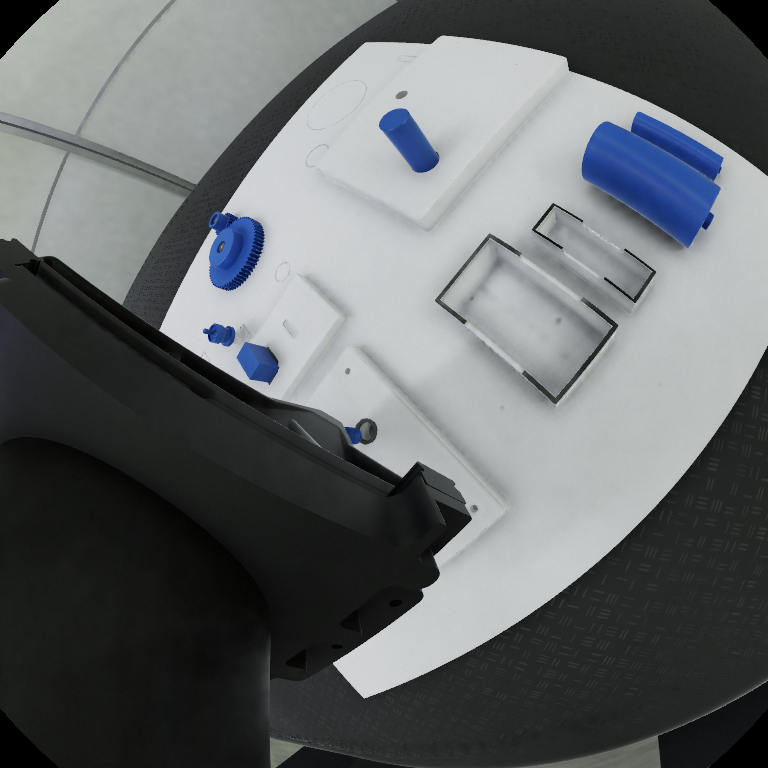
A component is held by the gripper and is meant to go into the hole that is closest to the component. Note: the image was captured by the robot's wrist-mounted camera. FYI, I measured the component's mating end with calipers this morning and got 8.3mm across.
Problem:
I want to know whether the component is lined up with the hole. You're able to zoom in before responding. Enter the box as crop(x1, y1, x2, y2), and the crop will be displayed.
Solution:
crop(320, 390, 420, 490)
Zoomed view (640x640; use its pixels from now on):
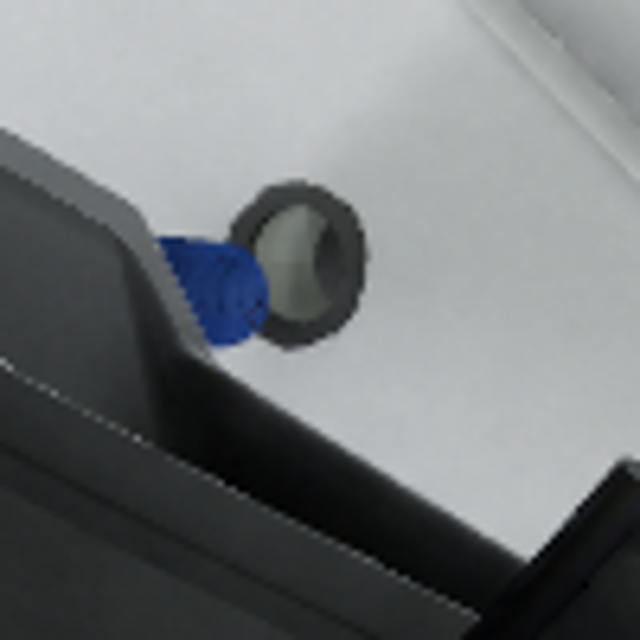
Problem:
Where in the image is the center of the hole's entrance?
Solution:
[294, 264]
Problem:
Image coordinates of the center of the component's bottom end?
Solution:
[223, 295]
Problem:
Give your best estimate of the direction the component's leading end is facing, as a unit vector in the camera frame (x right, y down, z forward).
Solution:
[0.47, 0.15, 0.87]
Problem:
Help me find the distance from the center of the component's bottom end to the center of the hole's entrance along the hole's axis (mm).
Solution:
3.1 mm
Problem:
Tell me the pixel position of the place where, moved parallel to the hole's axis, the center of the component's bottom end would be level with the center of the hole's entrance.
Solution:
[246, 294]
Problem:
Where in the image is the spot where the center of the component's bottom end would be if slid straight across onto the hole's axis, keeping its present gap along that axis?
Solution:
[271, 265]
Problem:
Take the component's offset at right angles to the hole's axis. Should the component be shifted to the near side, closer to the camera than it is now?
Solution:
Yes
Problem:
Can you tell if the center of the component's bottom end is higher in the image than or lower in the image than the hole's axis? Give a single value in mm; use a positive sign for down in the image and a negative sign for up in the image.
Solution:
2.1
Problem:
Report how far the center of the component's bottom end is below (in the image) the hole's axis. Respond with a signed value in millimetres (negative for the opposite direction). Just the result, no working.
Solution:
2.1
